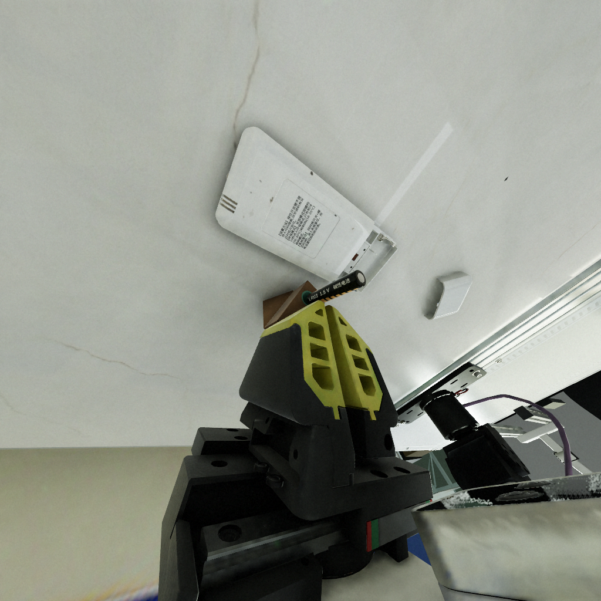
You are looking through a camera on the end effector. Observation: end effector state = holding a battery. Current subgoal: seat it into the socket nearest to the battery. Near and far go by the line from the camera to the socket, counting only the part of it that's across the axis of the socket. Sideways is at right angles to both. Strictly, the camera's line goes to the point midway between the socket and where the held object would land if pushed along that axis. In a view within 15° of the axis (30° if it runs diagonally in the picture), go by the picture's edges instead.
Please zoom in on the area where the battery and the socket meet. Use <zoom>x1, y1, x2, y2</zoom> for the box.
<zoom>270, 260, 370, 360</zoom>
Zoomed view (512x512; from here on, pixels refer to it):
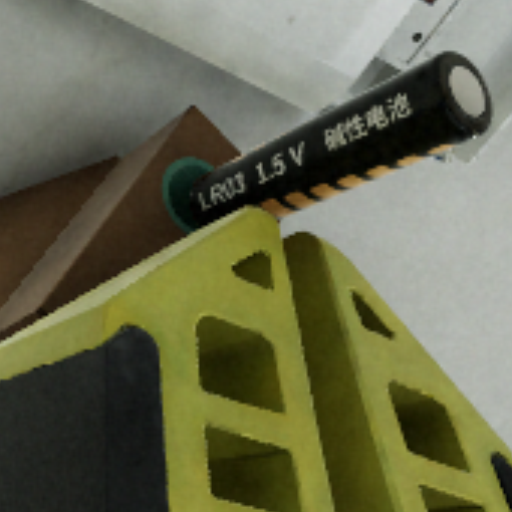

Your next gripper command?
Tilt the battery's rear end 4 degrees up in the image, pivoting on its leading end. Shift the battery 2.4 mm up in the image and 2.6 mm farther from the camera. Then slide it straight in.

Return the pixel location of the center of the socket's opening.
[199, 198]

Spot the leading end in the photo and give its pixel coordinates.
[210, 210]

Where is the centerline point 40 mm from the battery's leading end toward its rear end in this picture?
[433, 107]

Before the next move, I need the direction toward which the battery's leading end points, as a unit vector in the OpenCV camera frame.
[-0.58, 0.29, 0.76]

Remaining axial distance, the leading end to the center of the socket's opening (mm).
3.6 mm

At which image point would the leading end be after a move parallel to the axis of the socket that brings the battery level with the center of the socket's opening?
[196, 218]
